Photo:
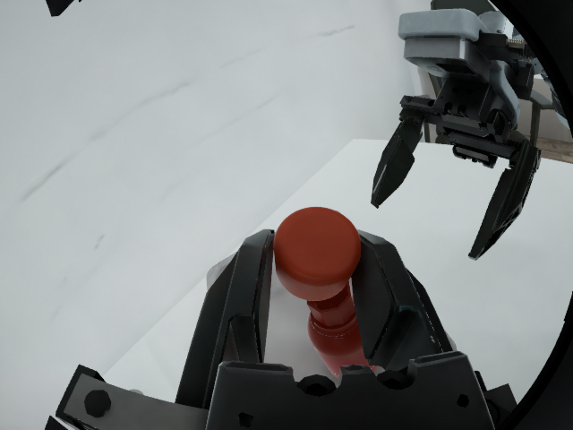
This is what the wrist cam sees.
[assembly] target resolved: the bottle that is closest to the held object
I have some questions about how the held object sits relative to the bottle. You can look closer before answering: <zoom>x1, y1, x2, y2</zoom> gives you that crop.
<zoom>200, 150, 430, 380</zoom>
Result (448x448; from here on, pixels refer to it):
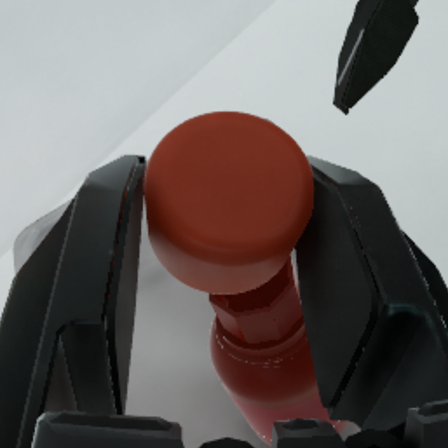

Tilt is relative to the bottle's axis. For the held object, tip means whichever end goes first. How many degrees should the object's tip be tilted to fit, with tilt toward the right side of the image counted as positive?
14°

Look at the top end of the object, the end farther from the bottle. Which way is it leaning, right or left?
Right

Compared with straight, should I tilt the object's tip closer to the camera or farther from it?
Closer to the camera.

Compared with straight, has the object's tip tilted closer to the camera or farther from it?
Farther from the camera.

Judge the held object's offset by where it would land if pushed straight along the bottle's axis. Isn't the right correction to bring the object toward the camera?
No

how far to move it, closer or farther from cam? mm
farther, 12.2 mm
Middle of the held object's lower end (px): [222, 224]
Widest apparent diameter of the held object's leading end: 147 px
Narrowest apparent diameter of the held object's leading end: 133 px
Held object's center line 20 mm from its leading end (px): [232, 176]
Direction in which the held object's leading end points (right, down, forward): [0.00, 0.57, 0.82]
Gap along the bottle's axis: 35.9 mm
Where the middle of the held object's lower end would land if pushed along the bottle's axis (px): [259, 313]
